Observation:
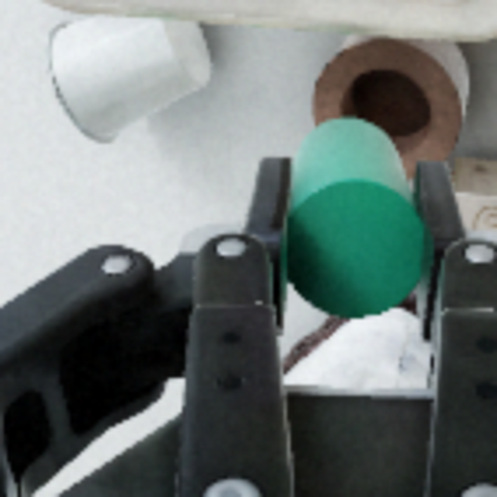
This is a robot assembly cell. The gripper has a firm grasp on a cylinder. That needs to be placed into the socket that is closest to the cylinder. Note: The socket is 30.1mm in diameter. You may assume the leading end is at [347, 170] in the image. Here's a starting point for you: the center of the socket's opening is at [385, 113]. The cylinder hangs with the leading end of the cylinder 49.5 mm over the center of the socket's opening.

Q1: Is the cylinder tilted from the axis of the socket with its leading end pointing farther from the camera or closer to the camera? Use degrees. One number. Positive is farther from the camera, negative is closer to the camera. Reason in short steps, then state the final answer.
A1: Leading end at [347, 170]
50 mm back along its center line: [351, 231]
If it were straight, that would be at [297, 270]
The difference has a component of 53.0 px closer to the camera
At about 4.05 px/mm, that's 53.0 / 4.05 = 13.1 mm
Its tail end leans asin(13.1 / 50) = 15° that way, so its leading end points farther from the camera
Answer: 15
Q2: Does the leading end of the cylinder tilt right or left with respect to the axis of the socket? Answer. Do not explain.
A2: Left
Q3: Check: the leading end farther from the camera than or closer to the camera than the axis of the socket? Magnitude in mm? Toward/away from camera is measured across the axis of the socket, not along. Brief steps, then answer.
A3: Leading end at [347, 170], socket at [385, 113]
Gap along the axis ≈ 49.5 mm
Pushed straight in, it lands at [379, 106]
Its miss has a component of 3.8 px closer to the camera
Scale that way ≈ 2.87 px/mm
Offset = 3.8 / 2.87 = 1.3 mm
Answer: 1.3 mm closer
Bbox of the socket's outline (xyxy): [340, 69, 431, 156]
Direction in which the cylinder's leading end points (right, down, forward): [0.11, -0.28, 0.96]
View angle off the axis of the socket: 23 degrees
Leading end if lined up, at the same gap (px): [355, 179]
